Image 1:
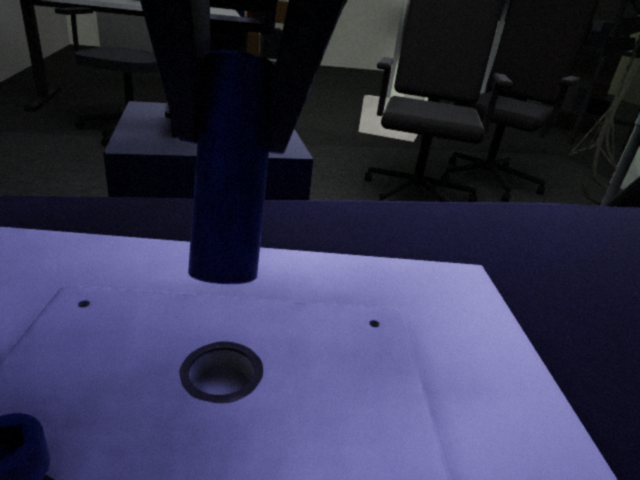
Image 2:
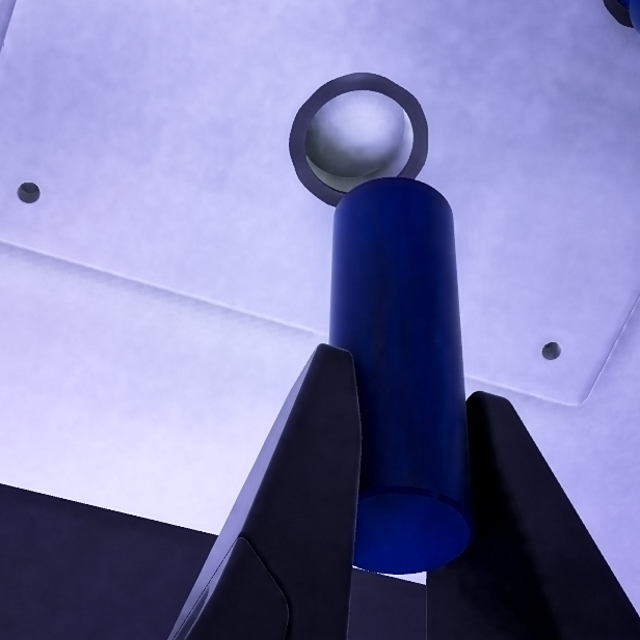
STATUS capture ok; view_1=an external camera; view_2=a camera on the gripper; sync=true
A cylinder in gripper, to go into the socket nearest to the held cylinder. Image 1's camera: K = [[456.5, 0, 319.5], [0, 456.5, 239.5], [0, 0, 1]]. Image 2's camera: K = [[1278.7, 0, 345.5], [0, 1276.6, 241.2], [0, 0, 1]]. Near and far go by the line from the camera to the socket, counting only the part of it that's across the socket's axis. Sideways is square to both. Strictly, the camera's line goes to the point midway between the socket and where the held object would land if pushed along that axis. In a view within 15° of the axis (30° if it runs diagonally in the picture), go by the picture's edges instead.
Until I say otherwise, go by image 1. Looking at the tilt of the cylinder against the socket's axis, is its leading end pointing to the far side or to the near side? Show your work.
If it were straight, the cylinder would be seen about 56° from end-on
It's seen about 77° from end-on
Its rear end leans 77 - 56 = 21° to the far side, so its leading end points to the near side
Answer: near side

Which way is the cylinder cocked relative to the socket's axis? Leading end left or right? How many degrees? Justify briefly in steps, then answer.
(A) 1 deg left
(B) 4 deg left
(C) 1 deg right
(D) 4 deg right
Leading end at [223, 276]
30 mm back along its center line: [233, 148]
If it were straight, that would be at [224, 155]
The difference has a component of 9.5 px right
At about 4.69 px/mm, that's 9.5 / 4.69 = 2.0 mm
Its rear end leans asin(2.0 / 30) = 4° that way, so its leading end points left
Answer: B

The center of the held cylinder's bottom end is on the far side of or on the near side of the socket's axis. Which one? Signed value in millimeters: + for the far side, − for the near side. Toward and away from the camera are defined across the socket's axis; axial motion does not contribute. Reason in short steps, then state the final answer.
Image 1: leading end at [223, 276], socket at [221, 369]
Image 2: leading end at [393, 220], socket at [359, 143]
Let g be the gap along the axis, d the offset away from image 1's camera, and s the offset to the right in image 1
s ≈ 0.0 mm
In image 1 it looks 21.3 mm out along the axis: 0.7 g + 0.71 d = 21.3
In image 2 it looks -0.4 mm across the axis (right is positive): -0.61 d - 0.79 s = -0.4
Solving: g = 29.8 mm, d = 0.7 mm
Answer: 0.7
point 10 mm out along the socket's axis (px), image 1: [222, 341]
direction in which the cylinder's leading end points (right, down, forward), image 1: [-0.11, 0.99, 0.13]
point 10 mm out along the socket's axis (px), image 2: [370, 165]
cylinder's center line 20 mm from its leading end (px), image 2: [395, 330]
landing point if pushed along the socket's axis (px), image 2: [358, 146]
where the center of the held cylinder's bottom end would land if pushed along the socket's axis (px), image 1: [222, 368]

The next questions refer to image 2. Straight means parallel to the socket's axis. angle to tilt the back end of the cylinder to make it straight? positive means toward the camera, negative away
+15°

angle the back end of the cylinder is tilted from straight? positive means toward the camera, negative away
-15°
